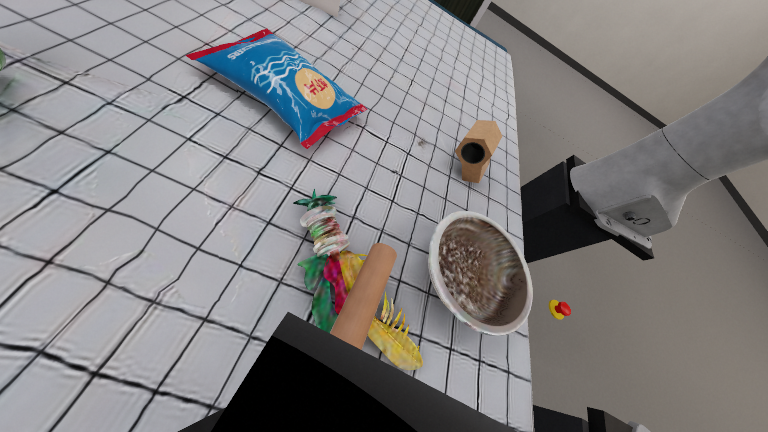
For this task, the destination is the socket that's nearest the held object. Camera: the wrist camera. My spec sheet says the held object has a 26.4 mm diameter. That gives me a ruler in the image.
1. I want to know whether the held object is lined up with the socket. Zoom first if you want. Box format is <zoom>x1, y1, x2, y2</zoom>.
<zoom>280, 80, 570, 370</zoom>
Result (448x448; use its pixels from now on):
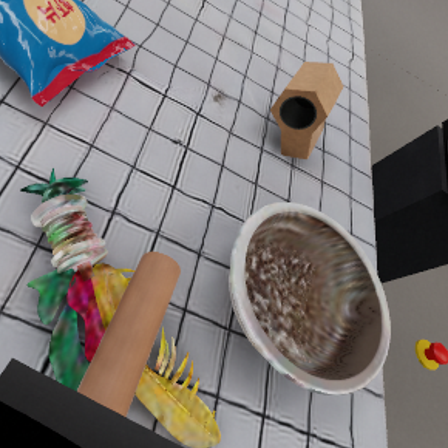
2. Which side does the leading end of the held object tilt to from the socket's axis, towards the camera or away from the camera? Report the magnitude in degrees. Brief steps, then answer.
If it were straight, the held object would be seen about 63° from end-on
It's seen about 58° from end-on
Its rear end leans 63 - 58 = 5° towards the camera, so its leading end points away from the camera
Answer: away, 5 deg
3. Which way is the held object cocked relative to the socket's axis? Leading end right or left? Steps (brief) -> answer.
Leading end at (161, 264)
50 mm back along its center line: (129, 338)
If it were straight, that would be at (113, 330)
The difference has a component of 17.8 px right
At about 1.86 px/mm, that's 17.8 / 1.86 = 9.6 mm
Its rear end leans asin(9.6 / 50) = 11° that way, so its leading end points left
Answer: left
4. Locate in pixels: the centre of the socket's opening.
(297, 113)
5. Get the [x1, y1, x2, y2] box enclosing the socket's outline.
[281, 97, 314, 127]
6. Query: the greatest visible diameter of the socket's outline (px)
34 px
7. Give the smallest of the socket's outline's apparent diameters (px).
30 px
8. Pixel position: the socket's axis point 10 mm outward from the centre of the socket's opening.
(294, 118)
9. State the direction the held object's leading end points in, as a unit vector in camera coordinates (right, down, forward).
[0.34, -0.69, 0.63]
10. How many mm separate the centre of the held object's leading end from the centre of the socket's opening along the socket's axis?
Can't tell exactly at this size: about 208 to 246 mm. A closer look would settle it.
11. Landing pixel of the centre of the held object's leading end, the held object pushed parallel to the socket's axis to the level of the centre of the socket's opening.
(277, 103)
